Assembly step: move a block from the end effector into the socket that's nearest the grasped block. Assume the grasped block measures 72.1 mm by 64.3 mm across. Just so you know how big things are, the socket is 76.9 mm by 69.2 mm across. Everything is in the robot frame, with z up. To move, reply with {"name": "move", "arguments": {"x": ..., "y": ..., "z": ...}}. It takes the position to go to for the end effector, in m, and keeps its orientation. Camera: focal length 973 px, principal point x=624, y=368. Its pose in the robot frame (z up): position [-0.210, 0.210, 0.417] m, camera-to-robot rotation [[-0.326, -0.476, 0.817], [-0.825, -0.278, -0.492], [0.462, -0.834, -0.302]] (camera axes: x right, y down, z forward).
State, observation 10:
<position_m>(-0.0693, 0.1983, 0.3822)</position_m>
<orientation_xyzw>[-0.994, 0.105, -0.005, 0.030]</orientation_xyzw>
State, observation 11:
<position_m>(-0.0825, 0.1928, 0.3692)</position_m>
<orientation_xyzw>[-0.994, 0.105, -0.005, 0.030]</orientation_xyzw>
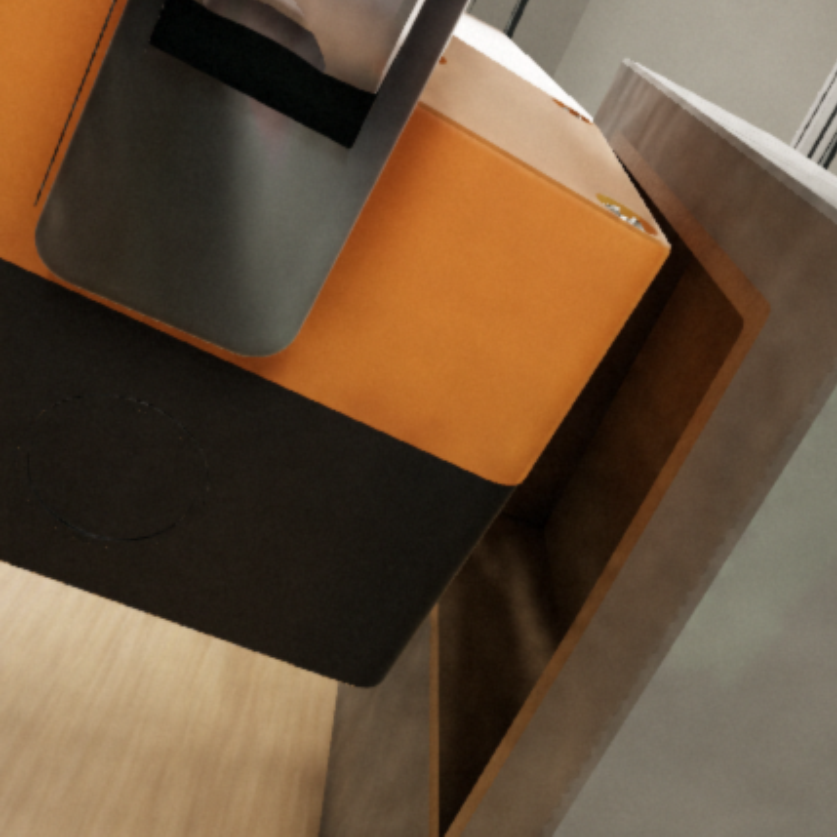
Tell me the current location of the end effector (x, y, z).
(-0.0825, 0.1928, 0.3692)
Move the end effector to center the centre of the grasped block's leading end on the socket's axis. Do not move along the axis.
{"name": "move", "arguments": {"x": -0.0927, "y": 0.1947, "z": 0.3656}}
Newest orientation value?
[-0.994, 0.105, -0.005, 0.030]
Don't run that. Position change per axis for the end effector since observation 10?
(-0.0132, -0.0055, -0.0130)
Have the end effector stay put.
{"name": "move", "arguments": {"x": -0.0825, "y": 0.1928, "z": 0.3692}}
